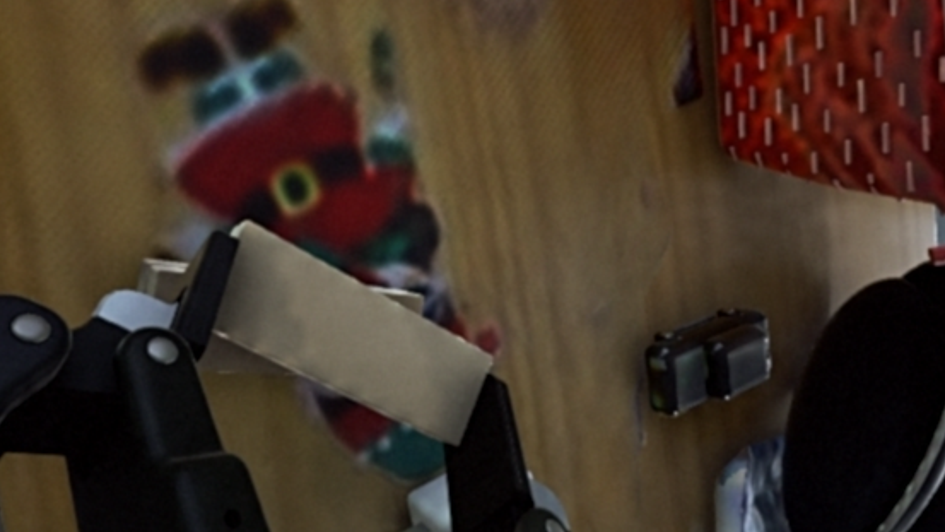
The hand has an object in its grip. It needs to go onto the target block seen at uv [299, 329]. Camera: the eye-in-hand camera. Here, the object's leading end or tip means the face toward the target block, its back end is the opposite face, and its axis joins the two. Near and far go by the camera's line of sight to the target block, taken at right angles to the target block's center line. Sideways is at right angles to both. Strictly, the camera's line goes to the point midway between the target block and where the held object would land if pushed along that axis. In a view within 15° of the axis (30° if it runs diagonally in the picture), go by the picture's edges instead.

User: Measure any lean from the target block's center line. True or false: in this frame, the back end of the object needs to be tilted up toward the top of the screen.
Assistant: False
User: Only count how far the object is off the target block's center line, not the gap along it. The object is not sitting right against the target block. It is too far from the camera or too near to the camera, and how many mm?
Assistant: Too far from the camera, by 8 mm.
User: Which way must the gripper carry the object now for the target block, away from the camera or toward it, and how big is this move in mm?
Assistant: Toward the camera, 8 mm.
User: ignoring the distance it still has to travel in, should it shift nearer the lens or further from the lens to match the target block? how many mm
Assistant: nearer the lens, 8 mm
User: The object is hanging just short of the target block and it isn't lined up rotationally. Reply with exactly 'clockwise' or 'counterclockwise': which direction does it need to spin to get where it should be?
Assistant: counterclockwise
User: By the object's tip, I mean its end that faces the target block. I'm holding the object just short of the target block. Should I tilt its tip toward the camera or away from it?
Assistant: Toward the camera.
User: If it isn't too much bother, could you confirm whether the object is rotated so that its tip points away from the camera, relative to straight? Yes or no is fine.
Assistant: Yes
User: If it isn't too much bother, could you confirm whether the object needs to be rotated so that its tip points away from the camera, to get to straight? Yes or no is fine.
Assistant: No
